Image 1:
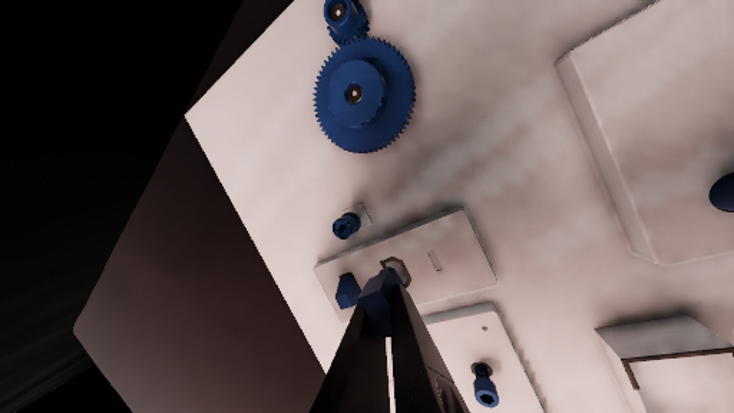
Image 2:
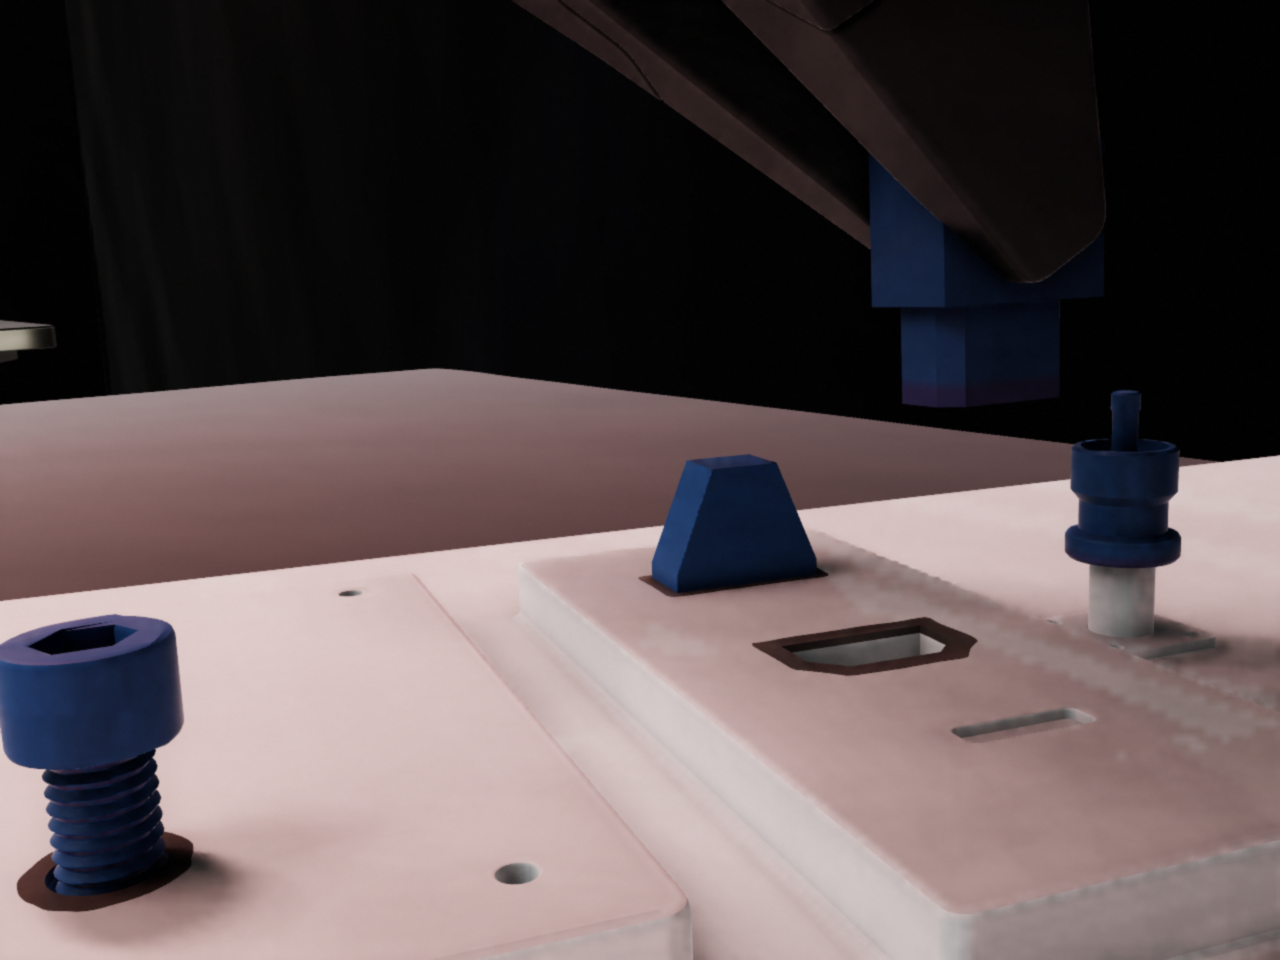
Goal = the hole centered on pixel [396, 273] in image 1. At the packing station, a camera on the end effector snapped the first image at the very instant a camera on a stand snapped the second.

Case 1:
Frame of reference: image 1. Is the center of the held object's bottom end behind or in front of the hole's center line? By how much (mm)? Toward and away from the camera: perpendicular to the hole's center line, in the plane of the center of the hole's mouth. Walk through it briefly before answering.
Image 1: leading end at (394, 280), hole at (396, 273)
Image 2: leading end at (987, 399), hole at (873, 646)
Let g be the gap along the axis, d the offset away from image 1's camera, and s the offset to the right in image 1
s ≈ -0.1 mm
In image 1 it looks 4.2 mm out along the axis: 0.52 g + 0.85 d = 4.2
In image 2 it looks 26.3 mm out along the axis: 0.95 g + 0.07 d - 0.29 s = 26.3
Solving: g = 28.6 mm, d = -12.5 mm
So: In front, 12.5 mm
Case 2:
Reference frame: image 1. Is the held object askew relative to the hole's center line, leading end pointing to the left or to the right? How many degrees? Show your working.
Leading end at (394, 280)
20 mm back along its center line: (384, 305)
If it were straight, that would be at (385, 304)
The difference has a component of 0.7 px to the left
At about 2.3 px/mm, that's 0.7 / 2.3 = 0.3 mm
Its tail end leans asin(0.3 / 20) = 1° that way, so its leading end points to the right
So: Right, 1°
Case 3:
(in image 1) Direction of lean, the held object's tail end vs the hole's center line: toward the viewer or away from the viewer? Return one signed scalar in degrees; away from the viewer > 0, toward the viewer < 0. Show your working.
If it were straight, the held object would be seen about 33° from end-on
It's seen about 34° from end-on
Its tail end leans 34 - 33 = 1° away from the viewer, so its leading end points toward the viewer
So: 1
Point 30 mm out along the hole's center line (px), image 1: (387, 301)
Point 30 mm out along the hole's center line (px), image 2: (871, 384)
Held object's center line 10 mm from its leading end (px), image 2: (987, 304)
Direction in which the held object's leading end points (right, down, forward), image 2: [0.05, 0.99, 0.15]
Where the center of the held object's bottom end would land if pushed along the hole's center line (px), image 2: (985, 656)
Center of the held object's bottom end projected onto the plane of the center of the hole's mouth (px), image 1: (402, 257)
